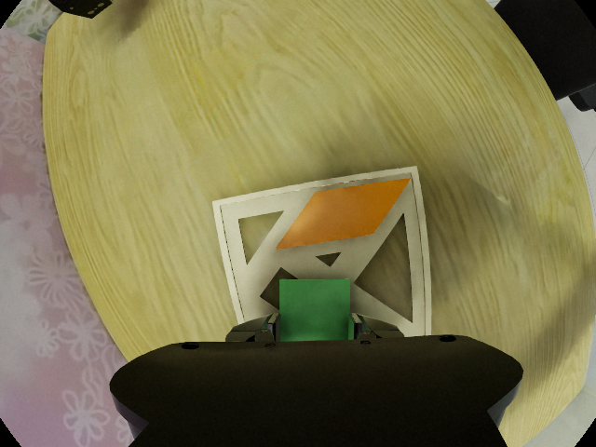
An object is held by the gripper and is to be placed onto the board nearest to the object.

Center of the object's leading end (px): x=314, y=313
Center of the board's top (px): x=332, y=286
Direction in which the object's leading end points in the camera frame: [0.06, 0.14, 0.99]
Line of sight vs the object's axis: 13.2 degrees
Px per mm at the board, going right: 1.6
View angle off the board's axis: 18.5 degrees
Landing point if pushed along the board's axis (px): x=314, y=309
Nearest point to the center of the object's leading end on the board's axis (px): x=332, y=289
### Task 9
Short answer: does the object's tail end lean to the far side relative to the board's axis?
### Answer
No
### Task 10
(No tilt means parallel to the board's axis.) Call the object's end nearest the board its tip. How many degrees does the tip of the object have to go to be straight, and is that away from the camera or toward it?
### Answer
11.1°, toward the camera
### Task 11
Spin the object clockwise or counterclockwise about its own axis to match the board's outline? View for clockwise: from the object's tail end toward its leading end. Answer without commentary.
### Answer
Counterclockwise
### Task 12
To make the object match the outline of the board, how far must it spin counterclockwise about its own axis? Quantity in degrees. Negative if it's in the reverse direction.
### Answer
+9.2
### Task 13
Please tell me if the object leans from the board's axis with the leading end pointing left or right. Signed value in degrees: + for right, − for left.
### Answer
-1.9
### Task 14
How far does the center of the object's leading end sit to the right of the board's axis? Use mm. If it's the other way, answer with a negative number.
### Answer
-11.9
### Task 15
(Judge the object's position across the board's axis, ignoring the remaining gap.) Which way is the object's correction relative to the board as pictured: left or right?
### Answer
Right
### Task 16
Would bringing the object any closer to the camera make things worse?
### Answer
No
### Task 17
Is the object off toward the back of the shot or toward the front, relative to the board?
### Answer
Toward the back
